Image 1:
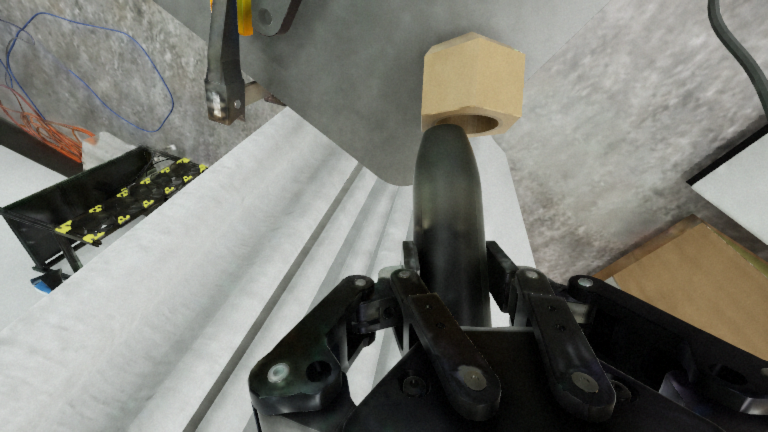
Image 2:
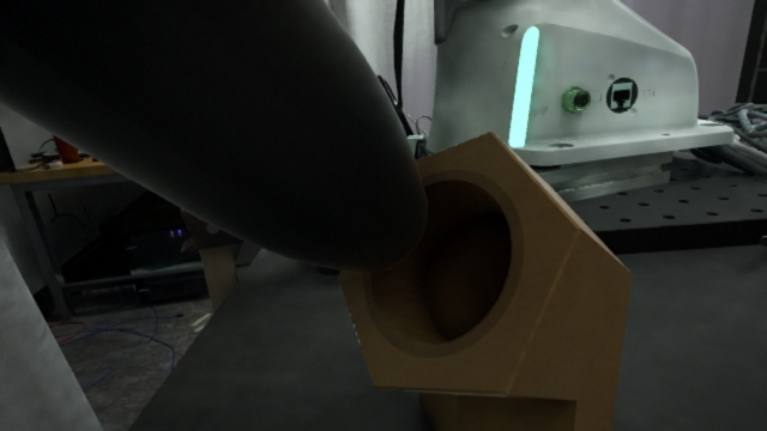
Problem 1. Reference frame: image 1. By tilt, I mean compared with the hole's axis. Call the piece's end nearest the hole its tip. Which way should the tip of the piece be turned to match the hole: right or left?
Right
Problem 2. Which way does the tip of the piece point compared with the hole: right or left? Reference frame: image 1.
Left
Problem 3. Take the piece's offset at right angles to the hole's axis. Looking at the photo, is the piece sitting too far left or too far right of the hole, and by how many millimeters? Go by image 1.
Too far left, 13 mm
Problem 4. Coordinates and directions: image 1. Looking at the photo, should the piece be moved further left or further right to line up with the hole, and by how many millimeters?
Further right, 13 mm
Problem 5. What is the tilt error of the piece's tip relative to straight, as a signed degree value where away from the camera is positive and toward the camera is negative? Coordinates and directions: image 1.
+12°
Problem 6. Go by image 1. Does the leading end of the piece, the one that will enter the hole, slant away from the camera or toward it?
away
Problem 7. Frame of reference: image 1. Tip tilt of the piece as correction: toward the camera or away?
As correction, the tip should be tilted 12° toward the camera.
